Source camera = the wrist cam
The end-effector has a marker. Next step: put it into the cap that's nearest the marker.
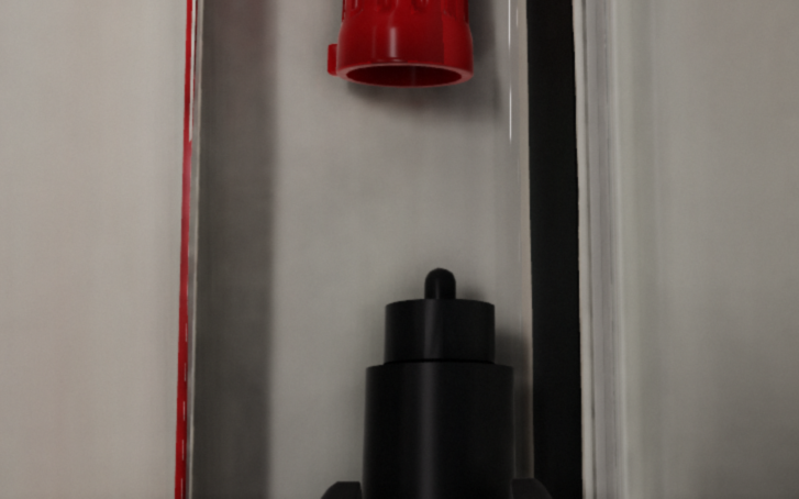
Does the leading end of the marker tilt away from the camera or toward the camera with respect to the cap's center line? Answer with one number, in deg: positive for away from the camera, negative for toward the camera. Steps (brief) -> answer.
If it were straight, the marker would be seen about 91° from end-on
It's seen about 79° from end-on
Its back end leans 91 - 79 = 12° toward the camera, so its leading end points away from the camera
So: 12
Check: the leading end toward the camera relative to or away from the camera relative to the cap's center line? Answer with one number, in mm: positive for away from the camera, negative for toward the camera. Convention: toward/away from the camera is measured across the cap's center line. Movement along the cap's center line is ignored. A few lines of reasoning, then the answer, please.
Leading end at (440, 267), cap at (404, 76)
Gap along the axis ≈ 24.9 mm
Pushed straight in, it lands at (441, 73)
Its miss has a component of 3.3 px toward the camera
Scale that way ≈ 1.41 px/mm
Offset = 3.3 / 1.41 = 2.3 mm
So: -2.3
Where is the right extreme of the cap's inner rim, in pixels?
(462, 77)
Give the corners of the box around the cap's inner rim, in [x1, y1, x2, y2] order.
[345, 65, 460, 86]
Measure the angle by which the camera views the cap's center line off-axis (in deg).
80 deg
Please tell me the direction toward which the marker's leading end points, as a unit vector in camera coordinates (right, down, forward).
[-0.01, -0.95, 0.31]
